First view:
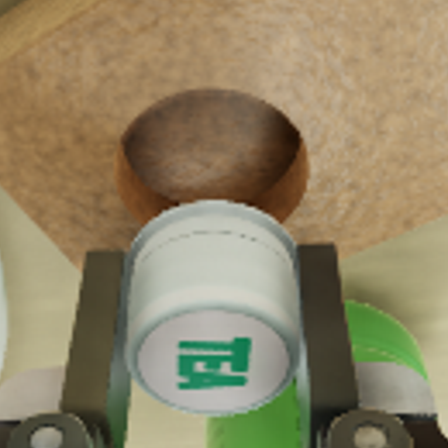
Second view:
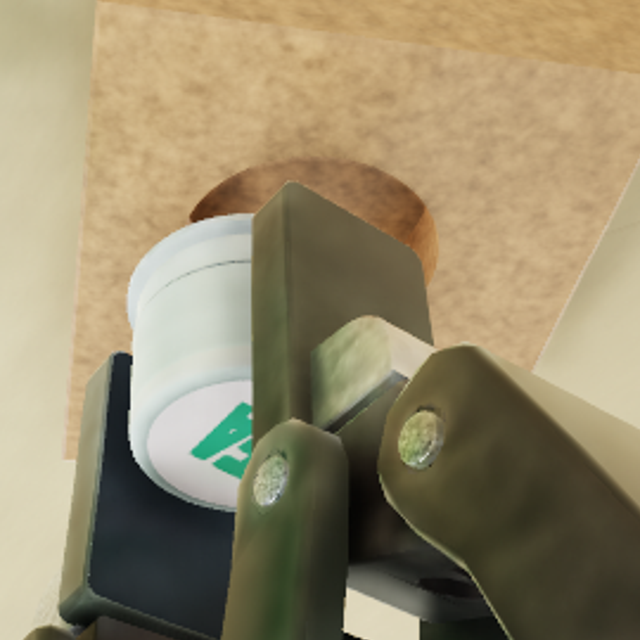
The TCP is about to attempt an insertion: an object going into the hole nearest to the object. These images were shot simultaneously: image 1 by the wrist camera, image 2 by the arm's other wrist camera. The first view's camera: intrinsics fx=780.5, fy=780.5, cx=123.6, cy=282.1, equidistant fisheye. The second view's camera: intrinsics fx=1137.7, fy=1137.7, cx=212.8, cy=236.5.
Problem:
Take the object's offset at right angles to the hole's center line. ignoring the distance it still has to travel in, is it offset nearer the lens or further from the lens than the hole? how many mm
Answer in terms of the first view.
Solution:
further from the lens, 10.8 mm
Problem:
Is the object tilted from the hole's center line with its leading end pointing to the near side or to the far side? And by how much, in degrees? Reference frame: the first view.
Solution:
1.0° to the far side
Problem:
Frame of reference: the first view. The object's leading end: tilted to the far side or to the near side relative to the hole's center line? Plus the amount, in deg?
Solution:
1.0° to the far side
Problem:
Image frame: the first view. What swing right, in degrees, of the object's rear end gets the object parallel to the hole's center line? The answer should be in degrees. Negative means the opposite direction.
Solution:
0.3
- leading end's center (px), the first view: (213, 270)
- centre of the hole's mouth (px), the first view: (211, 173)
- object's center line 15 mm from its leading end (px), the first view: (213, 327)
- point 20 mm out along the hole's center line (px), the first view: (212, 240)
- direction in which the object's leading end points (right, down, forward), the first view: [0.08, -0.67, 0.73]
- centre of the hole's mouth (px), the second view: (308, 256)
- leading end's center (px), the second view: (250, 303)
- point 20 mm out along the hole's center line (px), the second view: (312, 359)
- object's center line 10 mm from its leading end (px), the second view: (251, 360)
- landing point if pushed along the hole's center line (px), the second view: (250, 223)
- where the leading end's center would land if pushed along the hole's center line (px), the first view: (212, 217)
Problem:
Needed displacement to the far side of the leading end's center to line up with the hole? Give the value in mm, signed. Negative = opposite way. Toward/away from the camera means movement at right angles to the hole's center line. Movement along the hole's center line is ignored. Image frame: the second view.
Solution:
7.0
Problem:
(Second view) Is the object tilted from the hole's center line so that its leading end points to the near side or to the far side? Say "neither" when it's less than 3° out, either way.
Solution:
neither
